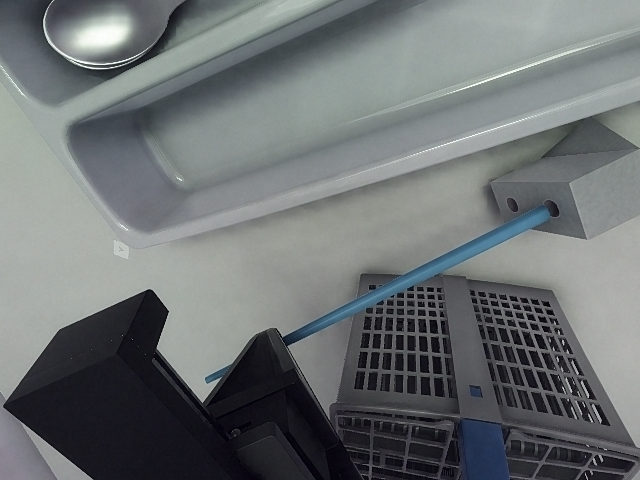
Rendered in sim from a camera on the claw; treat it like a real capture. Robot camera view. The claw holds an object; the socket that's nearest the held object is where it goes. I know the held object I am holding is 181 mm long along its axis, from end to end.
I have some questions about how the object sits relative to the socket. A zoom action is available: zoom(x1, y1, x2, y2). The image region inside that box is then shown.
zoom(480, 150, 580, 250)
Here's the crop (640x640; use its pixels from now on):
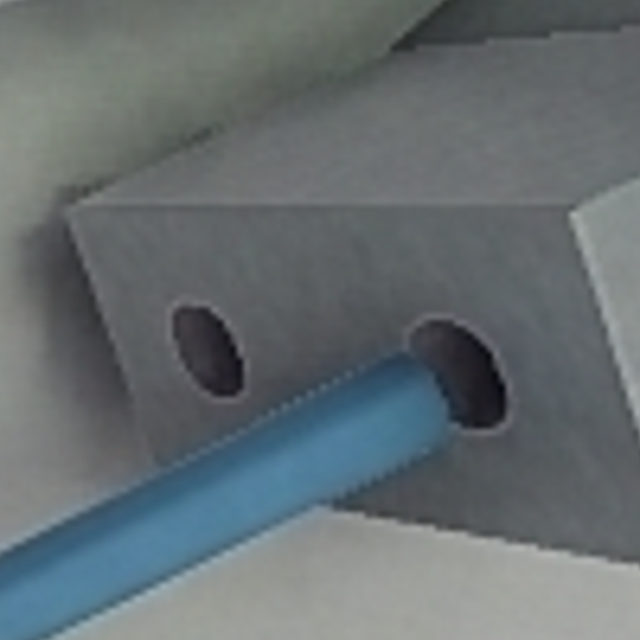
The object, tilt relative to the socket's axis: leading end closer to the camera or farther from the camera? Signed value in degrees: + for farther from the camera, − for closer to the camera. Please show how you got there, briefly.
If it were straight, the object would be seen about 58° from end-on
It's seen about 59° from end-on
Its tail end leans 59 - 58 = 1° farther from the camera, so its leading end points closer to the camera
Answer: -1
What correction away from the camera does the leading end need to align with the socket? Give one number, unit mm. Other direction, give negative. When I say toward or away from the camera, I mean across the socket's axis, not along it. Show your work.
Leading end at (420, 397), socket at (458, 374)
Gap along the axis ≈ 2.2 mm
Pushed straight in, it lands at (446, 385)
Its miss has a component of 15.5 px farther from the camera
Scale that way ≈ 8.21 px/mm
Offset = 15.5 / 8.21 = 1.9 mm
Answer: -1.9
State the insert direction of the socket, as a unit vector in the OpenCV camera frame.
[0.90, -0.43, 0.03]
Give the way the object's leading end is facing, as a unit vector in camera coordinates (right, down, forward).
[0.90, -0.44, 0.03]
